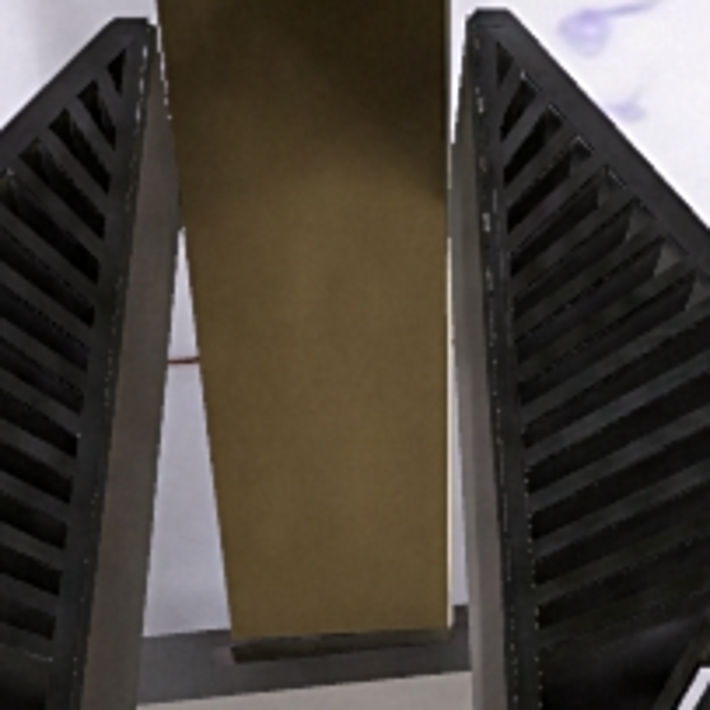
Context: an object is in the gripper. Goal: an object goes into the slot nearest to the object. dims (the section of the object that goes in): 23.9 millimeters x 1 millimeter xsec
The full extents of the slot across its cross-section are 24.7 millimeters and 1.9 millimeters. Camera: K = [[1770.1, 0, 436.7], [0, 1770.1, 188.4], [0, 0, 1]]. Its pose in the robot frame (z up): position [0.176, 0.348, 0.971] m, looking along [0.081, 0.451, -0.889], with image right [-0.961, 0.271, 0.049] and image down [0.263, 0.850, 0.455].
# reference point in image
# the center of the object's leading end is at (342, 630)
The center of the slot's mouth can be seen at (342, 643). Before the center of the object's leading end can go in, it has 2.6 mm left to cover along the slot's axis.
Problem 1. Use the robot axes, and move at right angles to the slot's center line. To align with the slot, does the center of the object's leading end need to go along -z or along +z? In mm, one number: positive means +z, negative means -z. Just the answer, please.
0.3

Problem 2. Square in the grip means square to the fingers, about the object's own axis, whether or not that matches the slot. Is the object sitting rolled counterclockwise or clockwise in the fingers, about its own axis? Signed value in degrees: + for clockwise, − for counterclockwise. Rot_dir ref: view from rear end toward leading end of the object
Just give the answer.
-2

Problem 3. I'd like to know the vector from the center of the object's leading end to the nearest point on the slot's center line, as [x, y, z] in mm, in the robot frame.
[0.3, 0.1, 0.3]

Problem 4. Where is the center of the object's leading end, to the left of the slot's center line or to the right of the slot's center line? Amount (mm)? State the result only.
0.3 mm right

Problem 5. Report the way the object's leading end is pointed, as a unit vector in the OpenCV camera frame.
[0.01, 0.80, 0.60]

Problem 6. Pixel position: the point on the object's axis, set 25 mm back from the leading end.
(332, 468)

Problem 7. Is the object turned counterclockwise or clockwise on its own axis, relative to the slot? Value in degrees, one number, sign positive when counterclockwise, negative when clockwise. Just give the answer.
0

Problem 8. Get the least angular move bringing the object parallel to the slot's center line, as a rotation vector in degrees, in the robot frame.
[-13, 4, 4]

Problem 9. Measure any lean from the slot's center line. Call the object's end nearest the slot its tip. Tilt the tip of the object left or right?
Right

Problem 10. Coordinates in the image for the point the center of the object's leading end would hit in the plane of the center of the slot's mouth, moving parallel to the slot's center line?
(345, 640)

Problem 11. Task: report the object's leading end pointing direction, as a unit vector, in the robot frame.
[0.25, 0.95, -0.17]

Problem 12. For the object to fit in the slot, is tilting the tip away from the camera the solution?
Yes

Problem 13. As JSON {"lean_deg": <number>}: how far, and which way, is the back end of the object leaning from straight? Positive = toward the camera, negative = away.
{"lean_deg": -13}
